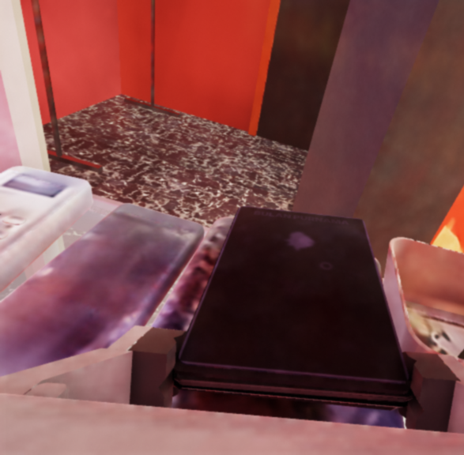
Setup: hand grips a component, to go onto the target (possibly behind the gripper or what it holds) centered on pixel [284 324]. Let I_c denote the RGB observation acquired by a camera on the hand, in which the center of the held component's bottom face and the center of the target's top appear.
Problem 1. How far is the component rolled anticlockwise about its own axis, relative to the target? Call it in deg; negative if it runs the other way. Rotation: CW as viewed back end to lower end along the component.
4
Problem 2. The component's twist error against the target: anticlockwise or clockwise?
The twist error is anticlockwise.
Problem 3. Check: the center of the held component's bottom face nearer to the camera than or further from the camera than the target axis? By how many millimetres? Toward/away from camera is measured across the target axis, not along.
nearer, 0.5 mm
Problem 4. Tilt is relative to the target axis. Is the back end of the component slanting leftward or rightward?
It slants leftward.
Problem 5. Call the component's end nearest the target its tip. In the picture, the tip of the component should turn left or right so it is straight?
left
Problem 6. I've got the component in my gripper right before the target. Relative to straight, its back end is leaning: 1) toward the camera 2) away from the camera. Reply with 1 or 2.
2
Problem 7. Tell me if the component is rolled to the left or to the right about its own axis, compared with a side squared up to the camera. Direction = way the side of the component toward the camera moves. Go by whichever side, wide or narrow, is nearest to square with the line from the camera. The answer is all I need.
right
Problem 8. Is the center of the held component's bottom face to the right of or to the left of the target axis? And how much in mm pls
left, 0.3 mm
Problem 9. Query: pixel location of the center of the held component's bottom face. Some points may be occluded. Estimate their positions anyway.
(295, 288)
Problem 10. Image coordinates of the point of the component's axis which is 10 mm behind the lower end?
(298, 268)
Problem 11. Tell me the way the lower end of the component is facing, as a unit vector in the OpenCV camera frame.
[-0.11, 0.86, 0.49]
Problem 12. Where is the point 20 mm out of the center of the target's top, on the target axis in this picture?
(295, 293)
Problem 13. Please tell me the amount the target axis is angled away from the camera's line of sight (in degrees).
41 degrees
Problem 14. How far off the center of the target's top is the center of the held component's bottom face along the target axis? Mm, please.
23.2 mm
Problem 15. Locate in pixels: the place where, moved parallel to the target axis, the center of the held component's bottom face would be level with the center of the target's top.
(283, 325)
